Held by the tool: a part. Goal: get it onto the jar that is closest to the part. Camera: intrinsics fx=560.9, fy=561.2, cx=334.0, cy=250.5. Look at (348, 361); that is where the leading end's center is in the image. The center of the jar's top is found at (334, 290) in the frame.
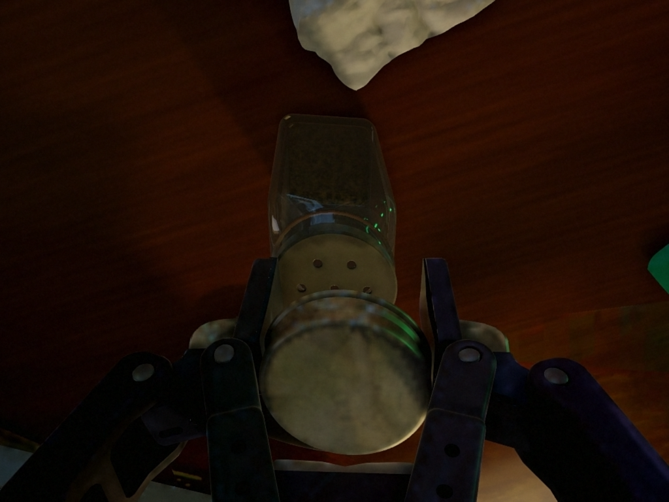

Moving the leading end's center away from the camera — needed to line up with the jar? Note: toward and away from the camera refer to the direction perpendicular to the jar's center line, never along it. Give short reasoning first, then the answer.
Leading end at (348, 361), jar at (334, 290)
Gap along the axis ≈ 33.9 mm
Pushed straight on, it lands at (340, 291)
Its miss has a component of 1.5 px away from the camera
Scale that way ≈ 2.57 px/mm
Offset = 1.5 / 2.57 = 0.6 mm
Answer: no

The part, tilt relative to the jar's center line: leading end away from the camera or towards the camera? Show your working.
If it were straight, the part would be seen about 42° from end-on
It's seen about 40° from end-on
Its tail end leans 42 - 40 = 2° towards the camera, so its leading end points away from the camera
Answer: away

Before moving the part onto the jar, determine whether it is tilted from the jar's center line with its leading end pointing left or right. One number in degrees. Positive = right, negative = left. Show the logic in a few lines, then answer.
Leading end at (348, 361)
10 mm back along its center line: (347, 387)
If it were straight, that would be at (351, 387)
The difference has a component of 3.6 px left
At about 3.91 px/mm, that's 3.6 / 3.91 = 0.9 mm
Its tail end leans asin(0.9 / 10) = 5° that way, so its leading end points right
Answer: 5

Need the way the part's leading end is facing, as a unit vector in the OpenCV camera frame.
[0.04, -0.49, 0.87]

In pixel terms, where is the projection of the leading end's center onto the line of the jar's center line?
(340, 360)
